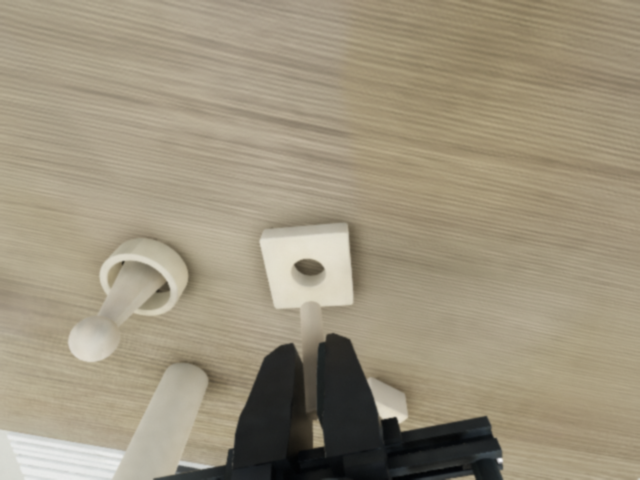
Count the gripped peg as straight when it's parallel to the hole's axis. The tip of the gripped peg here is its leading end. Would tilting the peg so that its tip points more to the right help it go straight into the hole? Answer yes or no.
yes
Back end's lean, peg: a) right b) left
a
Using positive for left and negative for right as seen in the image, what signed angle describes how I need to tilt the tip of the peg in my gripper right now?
-9°
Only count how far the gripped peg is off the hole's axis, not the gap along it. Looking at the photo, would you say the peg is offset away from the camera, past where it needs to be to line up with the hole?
No
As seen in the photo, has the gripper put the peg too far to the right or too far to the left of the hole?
It has put it too far to the right.
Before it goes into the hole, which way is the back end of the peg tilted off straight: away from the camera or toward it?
The back end is tilted 9° away from the camera.
